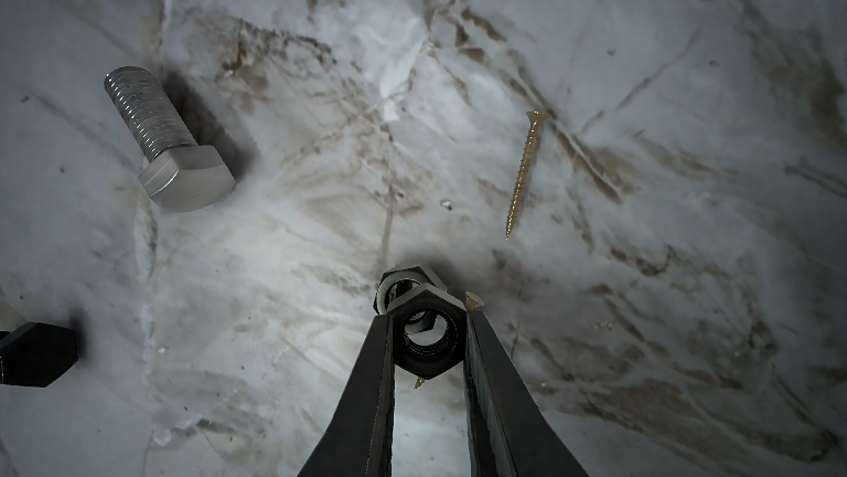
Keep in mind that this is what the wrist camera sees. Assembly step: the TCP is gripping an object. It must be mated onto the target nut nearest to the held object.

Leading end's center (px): (425, 322)
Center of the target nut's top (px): (407, 302)
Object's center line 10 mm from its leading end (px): (426, 334)
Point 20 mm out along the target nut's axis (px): (391, 321)
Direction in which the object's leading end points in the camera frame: [-0.02, -0.08, 1.00]
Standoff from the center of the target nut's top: 10 mm
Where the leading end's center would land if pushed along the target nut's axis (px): (430, 313)
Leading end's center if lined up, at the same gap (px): (400, 310)

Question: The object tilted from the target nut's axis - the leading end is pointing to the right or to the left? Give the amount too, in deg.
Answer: Left, 10°

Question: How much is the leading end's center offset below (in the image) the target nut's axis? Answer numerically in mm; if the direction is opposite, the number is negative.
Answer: 3
